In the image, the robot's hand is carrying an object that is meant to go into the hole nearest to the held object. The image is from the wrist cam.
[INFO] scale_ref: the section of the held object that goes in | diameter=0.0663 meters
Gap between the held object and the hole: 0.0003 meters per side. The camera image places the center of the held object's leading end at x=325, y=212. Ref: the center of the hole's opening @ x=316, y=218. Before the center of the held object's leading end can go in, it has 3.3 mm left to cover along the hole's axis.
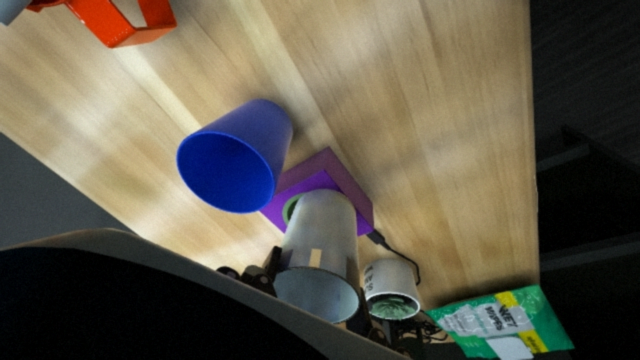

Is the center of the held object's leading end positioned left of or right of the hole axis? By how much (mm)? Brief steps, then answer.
Leading end at x=325, y=212, hole at x=316, y=218
Gap along the axis ≈ 3.3 mm
Pushed straight in, it lands at x=325, y=210
Its miss has a component of 7.9 px right
Scale that way ≈ 0.9 px/mm
Offset = 7.9 / 0.9 = 8.8 mm
So: Right, 8.8 mm
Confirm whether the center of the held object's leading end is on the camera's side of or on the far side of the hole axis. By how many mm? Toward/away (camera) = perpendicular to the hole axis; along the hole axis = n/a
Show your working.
Leading end at x=325, y=212, hole at x=316, y=218
Gap along the axis ≈ 3.3 mm
Pushed straight in, it lands at x=325, y=210
Its miss has a component of 10.1 px towards the camera
Scale that way ≈ 0.64 px/mm
Offset = 10.1 / 0.64 = 15.8 mm
So: Camera's side, 15.8 mm
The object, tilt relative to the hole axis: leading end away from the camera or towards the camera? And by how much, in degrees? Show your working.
If it were straight, the object would be seen about 45° from end-on
It's seen about 40° from end-on
Its back end leans 45 - 40 = 5° towards the camera, so its leading end points away from the camera
So: Away, 5°
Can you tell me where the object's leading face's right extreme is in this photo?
x=354, y=217
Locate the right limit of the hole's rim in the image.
x=345, y=224
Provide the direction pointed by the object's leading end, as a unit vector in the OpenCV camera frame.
[0.12, -0.52, 0.85]
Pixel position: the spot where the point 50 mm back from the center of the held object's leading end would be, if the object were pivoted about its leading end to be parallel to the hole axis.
x=319, y=251
